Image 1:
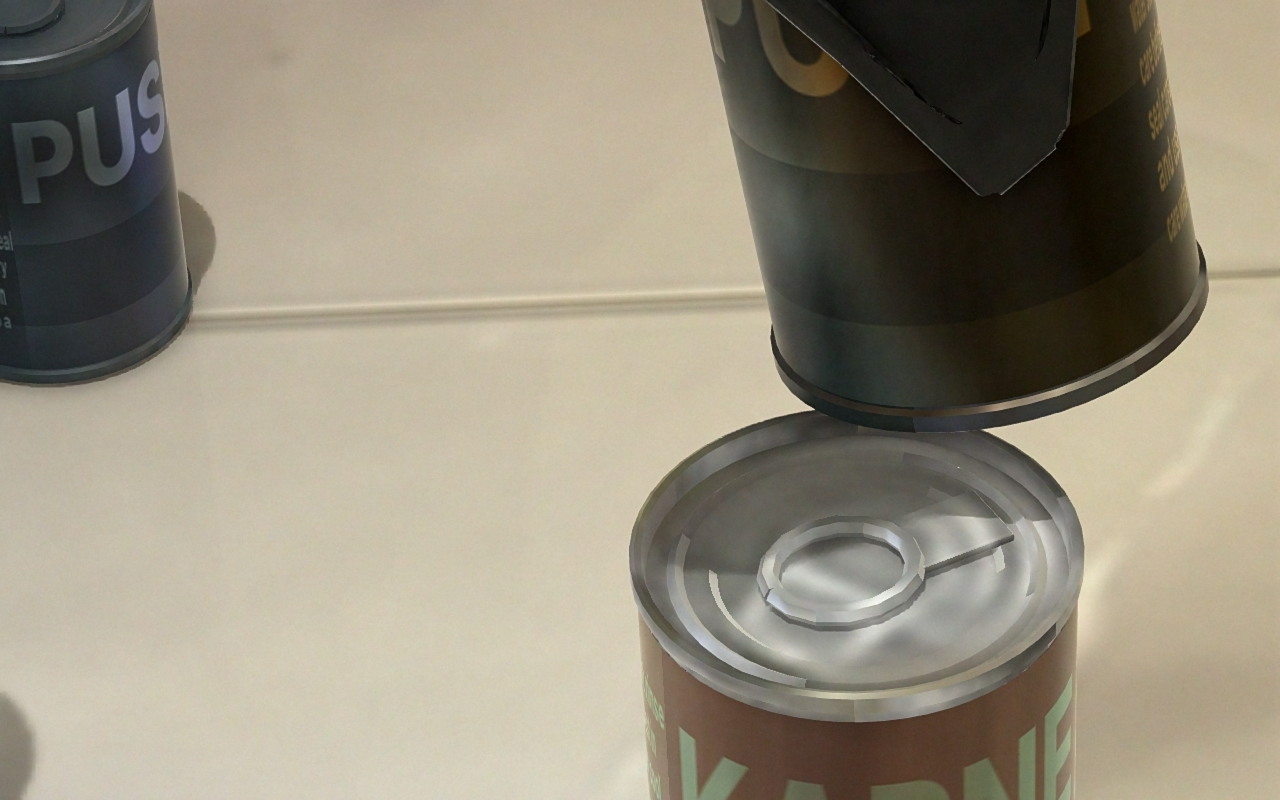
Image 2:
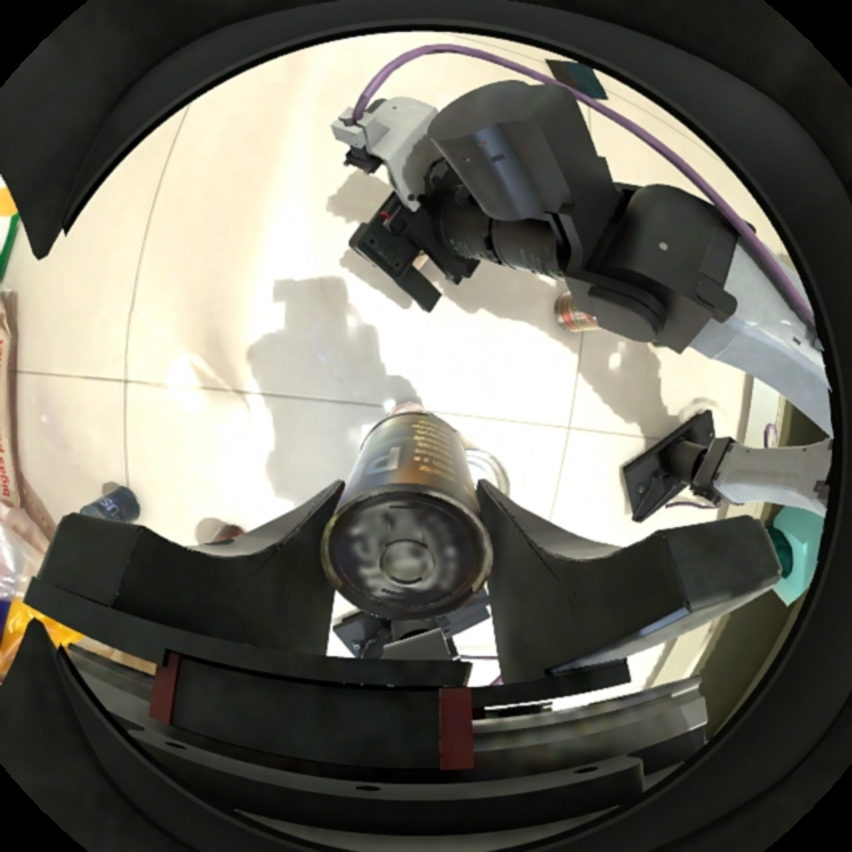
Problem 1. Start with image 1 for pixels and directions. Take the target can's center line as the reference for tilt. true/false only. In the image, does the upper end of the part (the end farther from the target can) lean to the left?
true
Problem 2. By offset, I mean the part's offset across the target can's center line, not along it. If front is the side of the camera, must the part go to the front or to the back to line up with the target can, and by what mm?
To the front, 33.0 mm.
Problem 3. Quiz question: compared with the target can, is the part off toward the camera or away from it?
Away from it
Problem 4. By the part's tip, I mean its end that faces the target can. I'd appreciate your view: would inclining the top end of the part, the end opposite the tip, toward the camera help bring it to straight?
Yes
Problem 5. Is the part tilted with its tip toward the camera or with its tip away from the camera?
It's tilted 8° with its tip toward the camera.
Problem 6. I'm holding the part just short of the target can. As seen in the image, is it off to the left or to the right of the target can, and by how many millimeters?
To the right, 16.3 mm
